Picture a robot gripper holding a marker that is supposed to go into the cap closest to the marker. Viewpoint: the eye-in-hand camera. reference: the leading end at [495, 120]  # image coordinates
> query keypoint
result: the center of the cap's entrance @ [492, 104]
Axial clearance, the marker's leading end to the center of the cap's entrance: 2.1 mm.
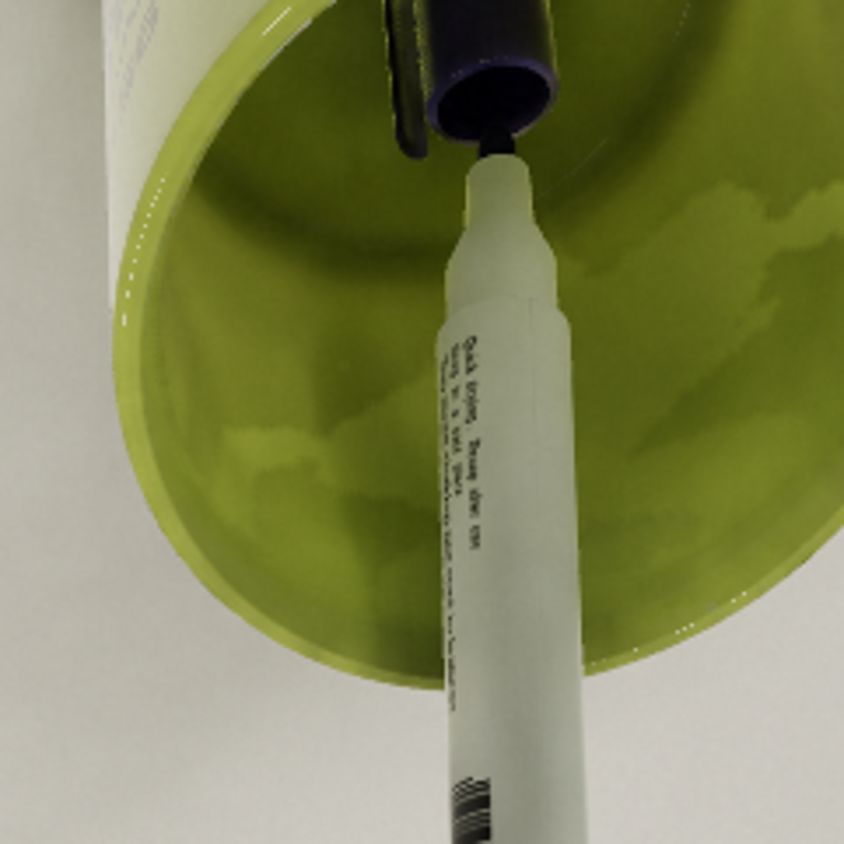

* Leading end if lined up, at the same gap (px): [495, 122]
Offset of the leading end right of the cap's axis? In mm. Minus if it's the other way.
0.1
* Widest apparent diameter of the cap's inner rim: 116 px
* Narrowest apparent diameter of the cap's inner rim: 71 px
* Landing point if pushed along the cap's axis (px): [493, 103]
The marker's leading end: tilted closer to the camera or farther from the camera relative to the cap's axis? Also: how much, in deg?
Farther, 9°
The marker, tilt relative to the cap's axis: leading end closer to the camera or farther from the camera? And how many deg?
Farther, 9°
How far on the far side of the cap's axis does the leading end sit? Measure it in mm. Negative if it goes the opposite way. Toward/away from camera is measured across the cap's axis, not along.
-0.2
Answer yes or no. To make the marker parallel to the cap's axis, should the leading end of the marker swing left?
Yes
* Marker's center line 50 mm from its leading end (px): [508, 514]
